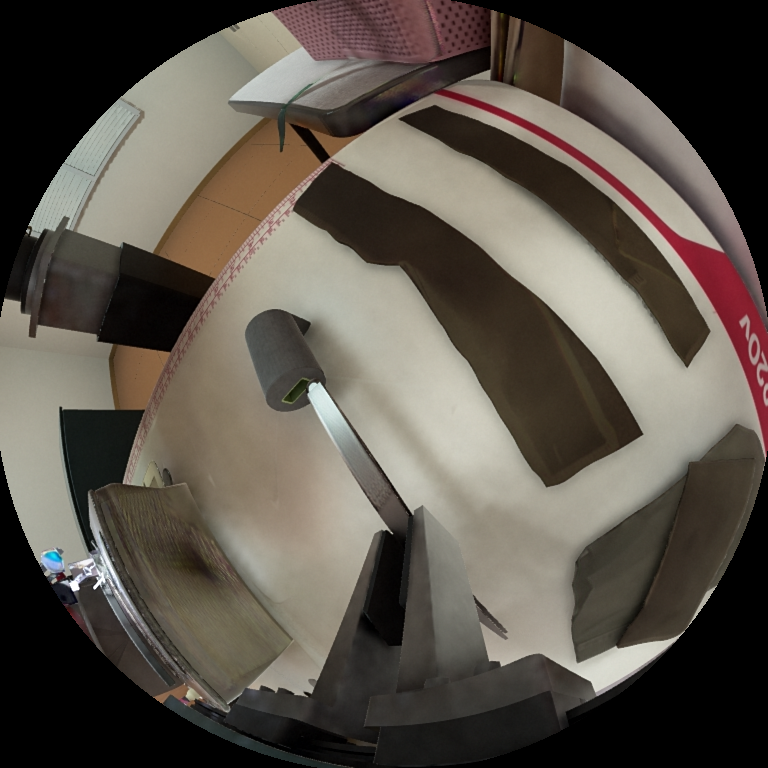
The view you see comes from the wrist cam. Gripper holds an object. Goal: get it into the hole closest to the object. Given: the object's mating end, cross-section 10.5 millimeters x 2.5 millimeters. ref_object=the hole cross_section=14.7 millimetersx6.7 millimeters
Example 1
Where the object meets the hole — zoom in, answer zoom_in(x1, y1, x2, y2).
zoom_in(250, 330, 380, 460)
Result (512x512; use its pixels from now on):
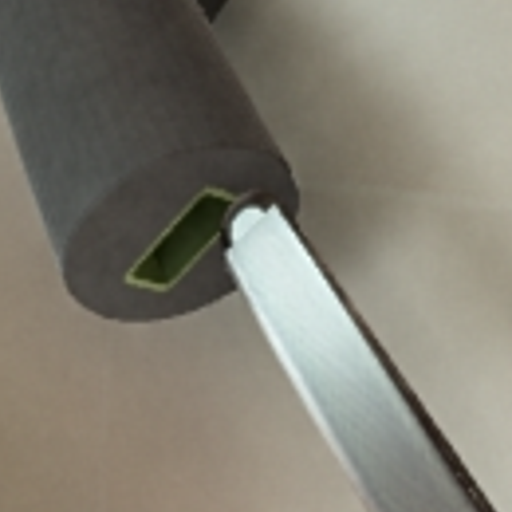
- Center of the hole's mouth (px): (185, 241)
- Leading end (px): (235, 200)
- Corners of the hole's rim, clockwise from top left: (204, 192), (244, 205), (168, 286), (127, 276)
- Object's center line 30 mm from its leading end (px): (374, 420)
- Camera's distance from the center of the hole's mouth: 12.5 cm
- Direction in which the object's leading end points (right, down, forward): [-0.57, -0.76, 0.32]
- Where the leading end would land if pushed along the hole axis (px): (230, 192)
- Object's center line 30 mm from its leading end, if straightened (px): (353, 416)

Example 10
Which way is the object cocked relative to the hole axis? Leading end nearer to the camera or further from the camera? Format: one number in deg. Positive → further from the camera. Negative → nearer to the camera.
-8

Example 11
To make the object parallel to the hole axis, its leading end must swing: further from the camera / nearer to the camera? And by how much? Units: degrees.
Further, 8 degrees

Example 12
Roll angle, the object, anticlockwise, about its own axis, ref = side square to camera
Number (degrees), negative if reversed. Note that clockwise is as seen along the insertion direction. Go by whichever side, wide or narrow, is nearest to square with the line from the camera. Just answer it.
25

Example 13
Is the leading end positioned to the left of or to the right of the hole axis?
Right

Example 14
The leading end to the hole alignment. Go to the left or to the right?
Left

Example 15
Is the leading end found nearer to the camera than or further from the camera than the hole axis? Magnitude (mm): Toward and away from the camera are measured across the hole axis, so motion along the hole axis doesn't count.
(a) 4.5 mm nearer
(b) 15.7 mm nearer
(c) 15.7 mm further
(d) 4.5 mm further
a

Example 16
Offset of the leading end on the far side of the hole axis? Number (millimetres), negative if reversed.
-4.5

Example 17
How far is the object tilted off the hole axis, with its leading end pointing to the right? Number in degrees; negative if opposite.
-4

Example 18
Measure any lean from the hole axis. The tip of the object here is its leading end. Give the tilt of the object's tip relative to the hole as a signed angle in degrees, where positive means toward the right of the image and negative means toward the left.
-4°

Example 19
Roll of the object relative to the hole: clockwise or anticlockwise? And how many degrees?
Clockwise, 2 degrees
